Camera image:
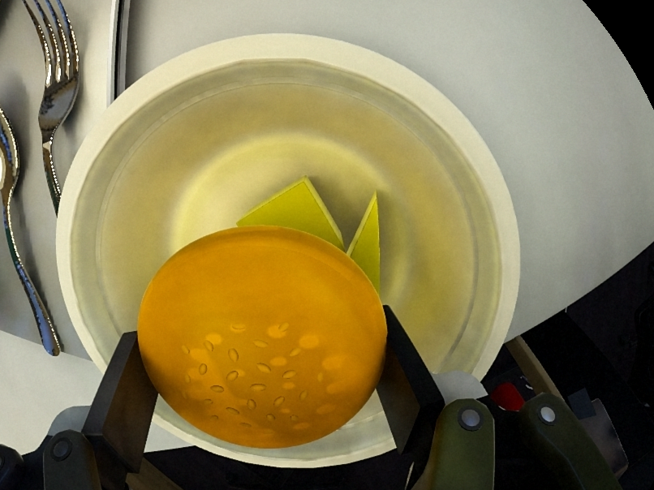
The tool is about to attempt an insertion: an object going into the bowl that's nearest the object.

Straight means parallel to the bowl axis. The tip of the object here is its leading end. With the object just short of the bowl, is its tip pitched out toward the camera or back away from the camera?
Back away from the camera
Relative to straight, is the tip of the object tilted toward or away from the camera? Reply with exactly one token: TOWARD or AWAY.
AWAY
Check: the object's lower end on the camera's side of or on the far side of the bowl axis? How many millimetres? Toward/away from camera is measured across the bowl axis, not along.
4 mm to the far side
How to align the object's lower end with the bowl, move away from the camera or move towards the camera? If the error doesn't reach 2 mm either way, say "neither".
Towards
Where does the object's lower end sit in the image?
[259, 345]
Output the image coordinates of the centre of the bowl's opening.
[265, 326]
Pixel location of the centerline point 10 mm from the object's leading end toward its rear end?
[252, 365]
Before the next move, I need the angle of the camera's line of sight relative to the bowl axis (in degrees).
35
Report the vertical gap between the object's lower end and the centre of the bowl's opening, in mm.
5
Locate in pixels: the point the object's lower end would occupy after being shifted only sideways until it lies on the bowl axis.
[263, 336]
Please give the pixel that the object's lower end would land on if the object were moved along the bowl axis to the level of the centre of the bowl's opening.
[262, 335]
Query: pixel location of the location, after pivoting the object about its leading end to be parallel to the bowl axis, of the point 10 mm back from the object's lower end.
[252, 368]
